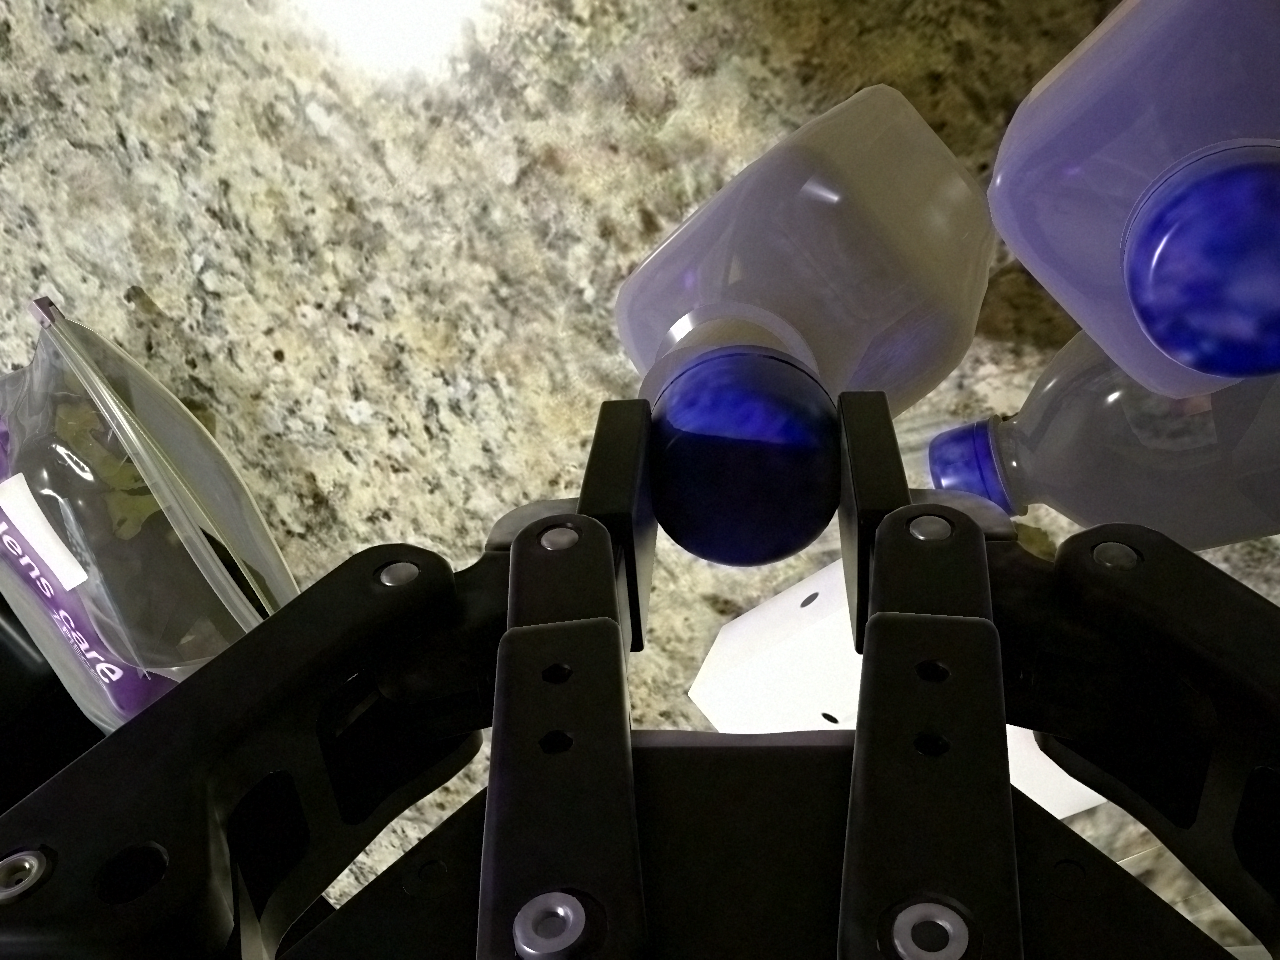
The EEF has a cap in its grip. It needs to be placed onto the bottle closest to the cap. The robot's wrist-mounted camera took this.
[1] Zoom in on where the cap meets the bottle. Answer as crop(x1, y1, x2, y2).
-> crop(540, 240, 950, 650)
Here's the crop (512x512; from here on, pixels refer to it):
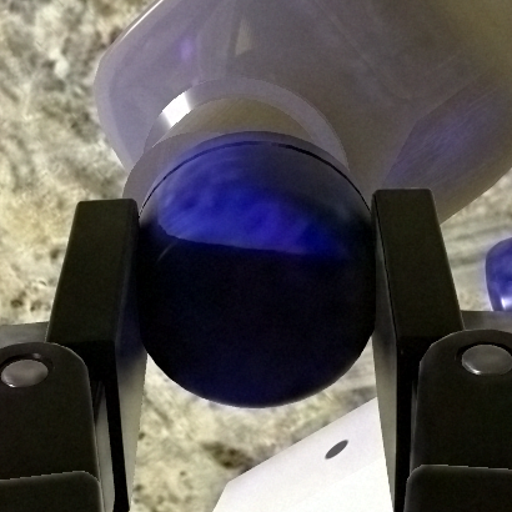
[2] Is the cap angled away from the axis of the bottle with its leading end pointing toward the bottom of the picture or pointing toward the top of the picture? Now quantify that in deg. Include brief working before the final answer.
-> Leading end at (254, 239)
10 mm back along its center line: (254, 277)
If it were straight, that would be at (234, 269)
The difference has a component of 6.1 px toward the bottom of the picture
At about 7.35 px/mm, that's 6.1 / 7.35 = 0.8 mm
Its tail end leans asin(0.8 / 10) = 5° that way, so its leading end points toward the top of the picture
Answer: up, 5°
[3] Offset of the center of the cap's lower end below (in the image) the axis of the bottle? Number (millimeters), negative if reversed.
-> -1.8
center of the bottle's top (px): (209, 222)
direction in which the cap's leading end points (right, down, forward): [0.09, -0.51, 0.86]
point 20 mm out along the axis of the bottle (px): (164, 280)
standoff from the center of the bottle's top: 7.7 mm
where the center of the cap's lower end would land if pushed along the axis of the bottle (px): (269, 217)
